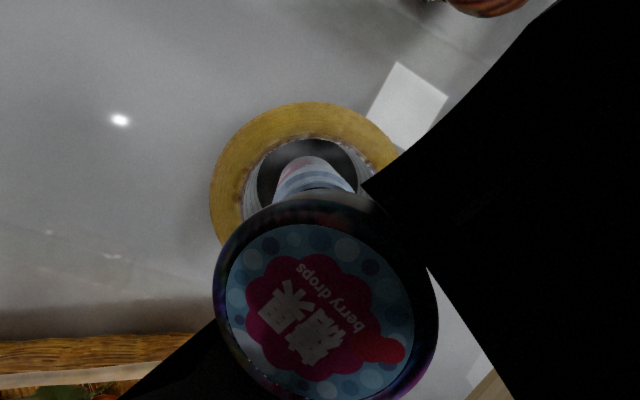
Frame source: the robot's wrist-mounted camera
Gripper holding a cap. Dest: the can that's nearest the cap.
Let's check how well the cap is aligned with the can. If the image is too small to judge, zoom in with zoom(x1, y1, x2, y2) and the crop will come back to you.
zoom(240, 130, 510, 400)
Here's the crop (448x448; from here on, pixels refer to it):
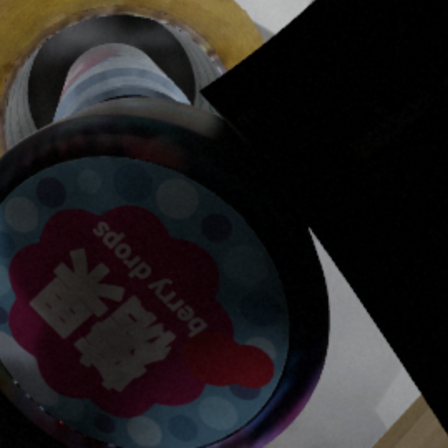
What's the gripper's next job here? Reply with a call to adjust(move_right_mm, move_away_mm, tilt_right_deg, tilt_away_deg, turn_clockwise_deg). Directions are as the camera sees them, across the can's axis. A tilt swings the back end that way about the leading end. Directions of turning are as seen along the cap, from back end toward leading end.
adjust(0.7, 2.9, 18, 11, 0)
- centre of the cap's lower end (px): [146, 244]
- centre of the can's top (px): [130, 160]
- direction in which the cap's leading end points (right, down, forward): [0.24, -0.17, 0.95]
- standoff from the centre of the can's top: 41 mm
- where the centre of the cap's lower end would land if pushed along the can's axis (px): [125, 150]
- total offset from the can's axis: 3 mm
